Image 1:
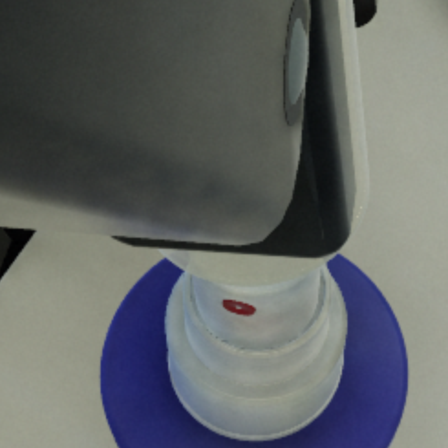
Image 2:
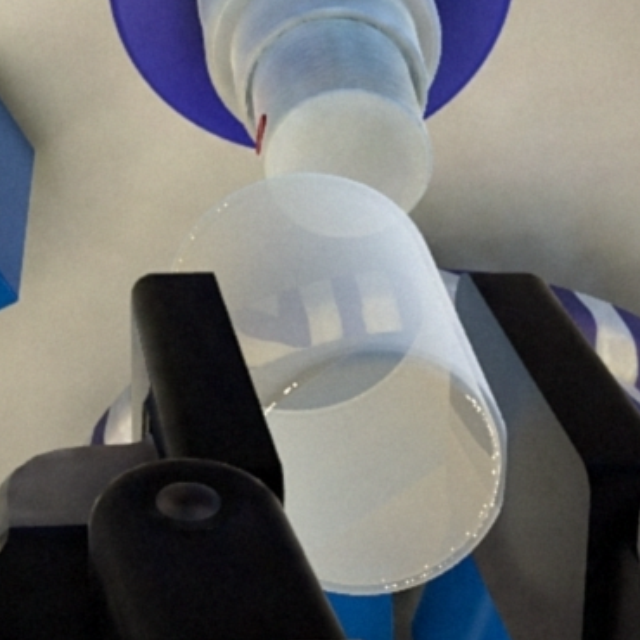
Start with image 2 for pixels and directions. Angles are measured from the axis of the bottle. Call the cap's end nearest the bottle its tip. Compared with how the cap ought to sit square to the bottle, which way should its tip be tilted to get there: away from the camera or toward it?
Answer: Toward it
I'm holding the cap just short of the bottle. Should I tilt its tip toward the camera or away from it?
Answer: Toward the camera.
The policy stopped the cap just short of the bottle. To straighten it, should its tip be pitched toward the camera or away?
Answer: Its tip should be pitched toward the camera.
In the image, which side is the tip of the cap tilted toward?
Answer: Left
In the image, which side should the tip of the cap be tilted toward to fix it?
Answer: Right
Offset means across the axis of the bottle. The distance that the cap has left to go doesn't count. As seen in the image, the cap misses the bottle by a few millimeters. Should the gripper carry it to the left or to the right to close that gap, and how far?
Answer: To the right, 6.2 mm
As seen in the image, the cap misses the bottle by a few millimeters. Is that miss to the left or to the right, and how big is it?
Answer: To the left, 6.2 mm
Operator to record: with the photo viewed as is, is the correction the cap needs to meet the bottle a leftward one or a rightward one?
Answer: Rightward
